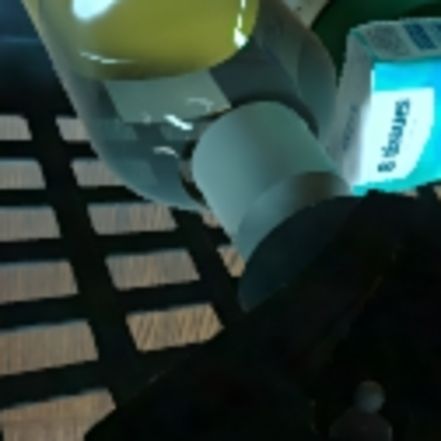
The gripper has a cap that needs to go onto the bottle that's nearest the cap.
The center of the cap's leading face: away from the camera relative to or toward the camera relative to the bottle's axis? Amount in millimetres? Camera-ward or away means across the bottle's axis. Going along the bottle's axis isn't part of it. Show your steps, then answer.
Leading end at [319, 263], bottle at [299, 225]
Gap along the axis ≈ 14.4 mm
Pushed straight on, it lands at [287, 214]
Its miss has a component of 16.1 px toward the camera
Scale that way ≈ 3.23 px/mm
Offset = 16.1 / 3.23 = 5.0 mm
So: toward, 5.0 mm
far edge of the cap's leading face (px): [345, 302]
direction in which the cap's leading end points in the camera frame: [-0.52, -0.59, 0.62]
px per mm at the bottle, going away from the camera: 3.2
